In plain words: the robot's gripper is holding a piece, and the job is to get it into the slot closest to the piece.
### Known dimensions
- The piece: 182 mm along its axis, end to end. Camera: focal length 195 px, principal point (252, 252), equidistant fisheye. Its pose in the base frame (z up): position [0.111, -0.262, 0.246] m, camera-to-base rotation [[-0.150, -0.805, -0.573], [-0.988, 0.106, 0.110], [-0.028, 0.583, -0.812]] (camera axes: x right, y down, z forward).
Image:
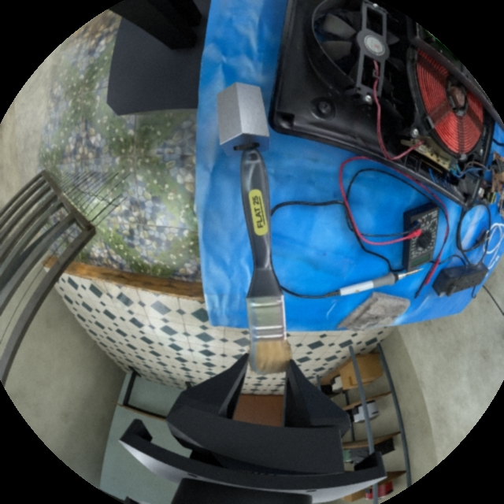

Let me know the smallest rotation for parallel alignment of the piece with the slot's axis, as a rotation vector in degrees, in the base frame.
[0, -5, 0]

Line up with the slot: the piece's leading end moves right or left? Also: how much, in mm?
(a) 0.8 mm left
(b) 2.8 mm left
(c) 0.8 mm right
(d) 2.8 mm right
b

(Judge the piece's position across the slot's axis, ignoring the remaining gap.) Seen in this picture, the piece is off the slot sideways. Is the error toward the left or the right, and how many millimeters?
Toward the right, 2.8 mm

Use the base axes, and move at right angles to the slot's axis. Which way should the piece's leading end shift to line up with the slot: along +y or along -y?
+y

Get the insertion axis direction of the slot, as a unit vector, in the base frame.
[0.85, 0.00, -0.53]

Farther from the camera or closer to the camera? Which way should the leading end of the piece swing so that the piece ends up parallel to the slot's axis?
Closer

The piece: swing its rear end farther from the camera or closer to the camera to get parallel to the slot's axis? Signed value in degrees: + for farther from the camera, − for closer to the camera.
5

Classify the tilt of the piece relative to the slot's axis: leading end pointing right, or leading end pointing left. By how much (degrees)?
0 degrees
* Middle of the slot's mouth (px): (246, 146)
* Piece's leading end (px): (249, 147)
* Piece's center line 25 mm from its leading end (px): (253, 174)
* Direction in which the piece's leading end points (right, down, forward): [-0.10, -0.99, 0.04]

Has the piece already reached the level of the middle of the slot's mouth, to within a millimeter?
Yes
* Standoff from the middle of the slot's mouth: 0.6 mm
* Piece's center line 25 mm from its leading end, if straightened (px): (253, 175)
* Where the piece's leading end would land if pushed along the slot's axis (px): (249, 146)
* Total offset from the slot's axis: 2.8 mm
